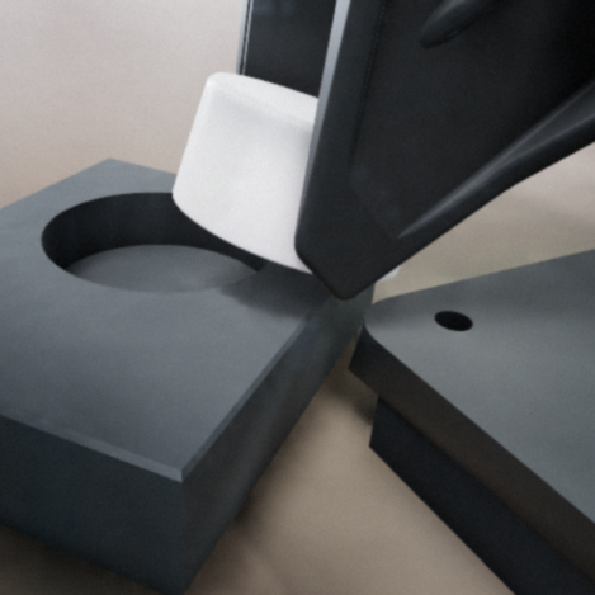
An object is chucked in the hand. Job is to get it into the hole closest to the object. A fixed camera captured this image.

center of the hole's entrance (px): [162, 235]
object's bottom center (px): [287, 229]
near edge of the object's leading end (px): [300, 271]
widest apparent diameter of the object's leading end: 238 px
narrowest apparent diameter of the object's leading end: 63 px
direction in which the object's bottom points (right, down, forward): [-0.33, 0.88, 0.35]
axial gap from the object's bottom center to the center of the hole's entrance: 7.8 mm
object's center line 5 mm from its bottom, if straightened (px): [289, 200]
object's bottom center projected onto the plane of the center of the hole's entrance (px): [282, 270]
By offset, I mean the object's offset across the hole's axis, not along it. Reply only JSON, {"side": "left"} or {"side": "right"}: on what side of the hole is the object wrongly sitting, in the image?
{"side": "right"}
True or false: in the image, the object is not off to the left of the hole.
True
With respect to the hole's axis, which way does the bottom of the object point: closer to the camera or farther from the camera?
closer
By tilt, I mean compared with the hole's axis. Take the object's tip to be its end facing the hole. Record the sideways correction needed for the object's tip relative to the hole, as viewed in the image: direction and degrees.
Right, 15°
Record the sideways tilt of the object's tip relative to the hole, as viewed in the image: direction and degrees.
Left, 15°
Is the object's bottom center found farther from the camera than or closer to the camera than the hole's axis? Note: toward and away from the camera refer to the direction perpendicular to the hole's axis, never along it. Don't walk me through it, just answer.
closer
